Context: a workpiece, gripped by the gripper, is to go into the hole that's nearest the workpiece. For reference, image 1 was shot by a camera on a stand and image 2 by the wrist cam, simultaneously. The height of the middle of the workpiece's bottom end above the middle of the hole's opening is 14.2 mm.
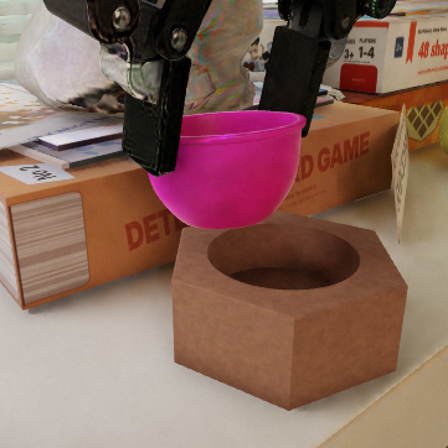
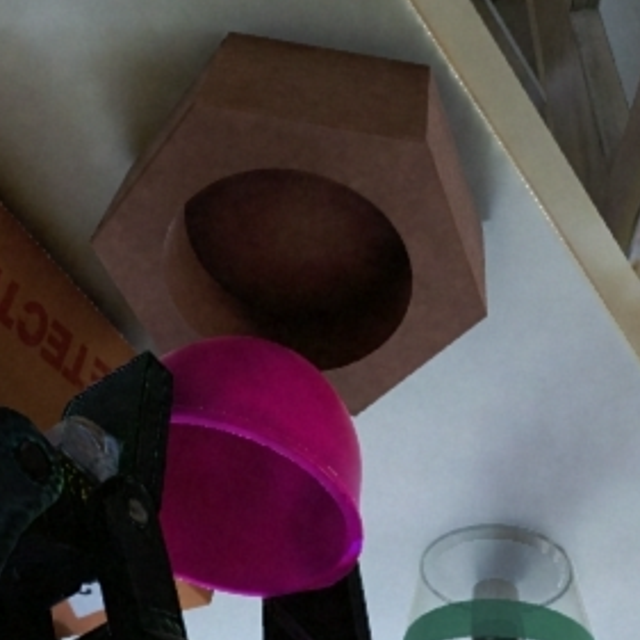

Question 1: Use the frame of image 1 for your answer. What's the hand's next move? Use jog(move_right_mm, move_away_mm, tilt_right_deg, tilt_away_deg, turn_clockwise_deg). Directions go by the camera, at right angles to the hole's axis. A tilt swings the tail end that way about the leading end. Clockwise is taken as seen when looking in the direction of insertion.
jog(21.2, -0.7, 4, -4, 0)
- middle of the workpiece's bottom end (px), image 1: [225, 215]
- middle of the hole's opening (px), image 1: [281, 252]
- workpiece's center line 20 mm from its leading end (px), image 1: [222, 162]
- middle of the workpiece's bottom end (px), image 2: [257, 390]
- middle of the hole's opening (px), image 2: [285, 280]
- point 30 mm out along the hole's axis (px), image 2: [263, 372]
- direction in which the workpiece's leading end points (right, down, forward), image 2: [0.24, -0.68, 0.70]
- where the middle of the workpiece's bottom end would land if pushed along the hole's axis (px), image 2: [267, 348]
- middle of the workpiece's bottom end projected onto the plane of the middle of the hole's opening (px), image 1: [224, 249]
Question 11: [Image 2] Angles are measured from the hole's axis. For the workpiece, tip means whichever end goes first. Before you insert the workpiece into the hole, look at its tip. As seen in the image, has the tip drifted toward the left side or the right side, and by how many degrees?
The right side, 4 degrees
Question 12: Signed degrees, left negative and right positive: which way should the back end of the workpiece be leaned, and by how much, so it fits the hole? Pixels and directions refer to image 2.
+4°
